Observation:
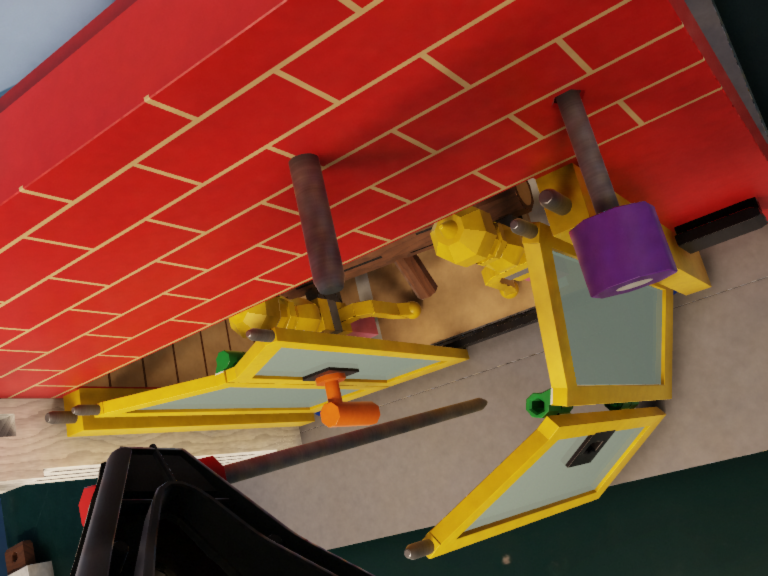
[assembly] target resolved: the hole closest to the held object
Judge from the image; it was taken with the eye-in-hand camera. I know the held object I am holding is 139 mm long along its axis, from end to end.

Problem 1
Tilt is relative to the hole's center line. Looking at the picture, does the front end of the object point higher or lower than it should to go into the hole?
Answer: higher
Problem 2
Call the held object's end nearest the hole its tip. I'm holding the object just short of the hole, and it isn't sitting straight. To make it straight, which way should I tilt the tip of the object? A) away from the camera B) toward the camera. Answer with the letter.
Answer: A
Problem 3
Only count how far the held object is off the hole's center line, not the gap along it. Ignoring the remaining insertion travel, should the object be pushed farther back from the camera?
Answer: No.
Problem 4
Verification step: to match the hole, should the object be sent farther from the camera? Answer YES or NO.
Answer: NO
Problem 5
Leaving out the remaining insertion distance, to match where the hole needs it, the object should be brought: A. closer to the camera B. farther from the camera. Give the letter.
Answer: A
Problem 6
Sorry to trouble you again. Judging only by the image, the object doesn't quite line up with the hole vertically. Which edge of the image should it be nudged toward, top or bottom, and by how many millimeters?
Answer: Bottom, 1.3 mm
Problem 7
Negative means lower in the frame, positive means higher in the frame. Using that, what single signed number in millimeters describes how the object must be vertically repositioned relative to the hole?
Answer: -1.3 mm
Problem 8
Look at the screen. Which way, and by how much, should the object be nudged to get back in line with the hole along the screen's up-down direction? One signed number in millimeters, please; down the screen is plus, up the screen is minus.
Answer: +1.3 mm
